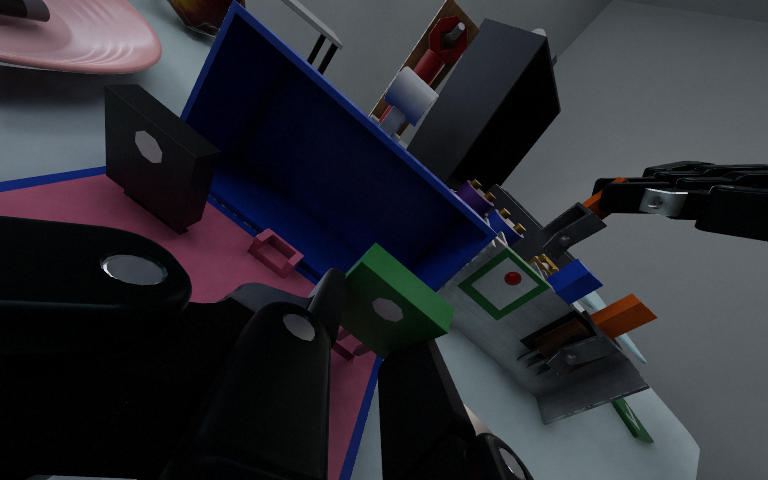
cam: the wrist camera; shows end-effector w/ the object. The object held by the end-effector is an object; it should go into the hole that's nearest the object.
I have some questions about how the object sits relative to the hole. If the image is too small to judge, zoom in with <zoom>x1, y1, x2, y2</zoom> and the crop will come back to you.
<zoom>270, 200, 460, 390</zoom>
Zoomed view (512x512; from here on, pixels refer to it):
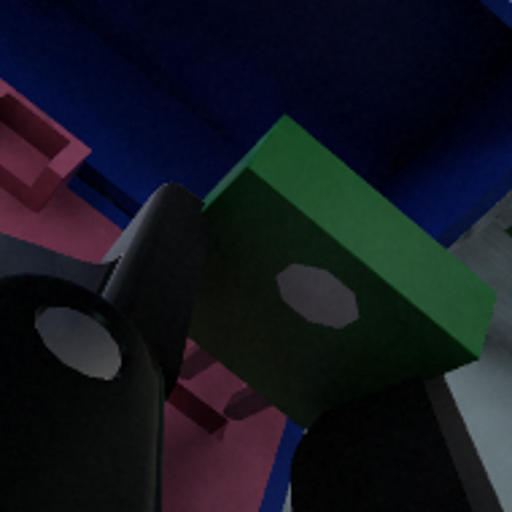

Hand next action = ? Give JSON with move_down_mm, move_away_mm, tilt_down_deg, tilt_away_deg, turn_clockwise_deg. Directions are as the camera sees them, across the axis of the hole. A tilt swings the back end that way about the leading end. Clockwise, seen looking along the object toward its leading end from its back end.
{"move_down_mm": 0.0, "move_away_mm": -0.6, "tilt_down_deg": -4, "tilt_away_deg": 15, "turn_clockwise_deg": -2}

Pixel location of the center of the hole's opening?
(162, 384)

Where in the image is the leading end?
(176, 373)

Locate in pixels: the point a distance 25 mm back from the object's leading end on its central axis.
(250, 322)

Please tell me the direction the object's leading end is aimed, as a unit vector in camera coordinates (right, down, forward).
[-0.51, 0.52, 0.69]

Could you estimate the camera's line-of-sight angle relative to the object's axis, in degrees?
26

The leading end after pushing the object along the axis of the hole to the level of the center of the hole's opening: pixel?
(165, 382)
